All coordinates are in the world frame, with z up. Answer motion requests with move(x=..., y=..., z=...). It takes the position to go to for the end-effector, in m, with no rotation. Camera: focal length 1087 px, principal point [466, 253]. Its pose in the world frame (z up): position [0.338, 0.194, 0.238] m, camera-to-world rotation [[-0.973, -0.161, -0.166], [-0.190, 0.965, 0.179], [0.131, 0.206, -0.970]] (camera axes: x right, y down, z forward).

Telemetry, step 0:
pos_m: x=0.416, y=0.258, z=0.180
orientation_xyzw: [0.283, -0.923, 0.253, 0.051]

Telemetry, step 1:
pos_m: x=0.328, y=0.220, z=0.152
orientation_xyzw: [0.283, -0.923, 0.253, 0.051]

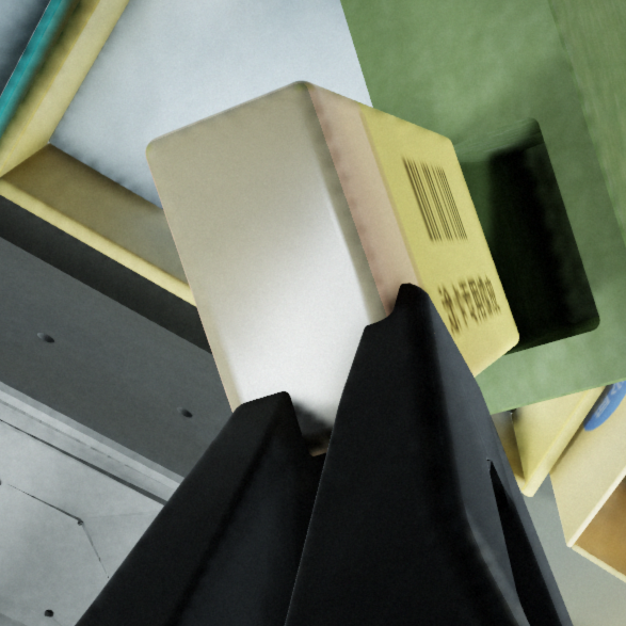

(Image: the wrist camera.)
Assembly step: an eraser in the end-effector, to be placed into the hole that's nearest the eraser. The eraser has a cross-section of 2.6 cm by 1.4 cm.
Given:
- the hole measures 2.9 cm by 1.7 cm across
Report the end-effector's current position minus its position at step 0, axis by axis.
x=-0.088, y=-0.038, z=-0.028

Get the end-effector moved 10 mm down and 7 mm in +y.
move(x=0.328, y=0.227, z=0.142)

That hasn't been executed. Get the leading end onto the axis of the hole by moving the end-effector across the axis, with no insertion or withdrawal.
move(x=0.326, y=0.219, z=0.153)
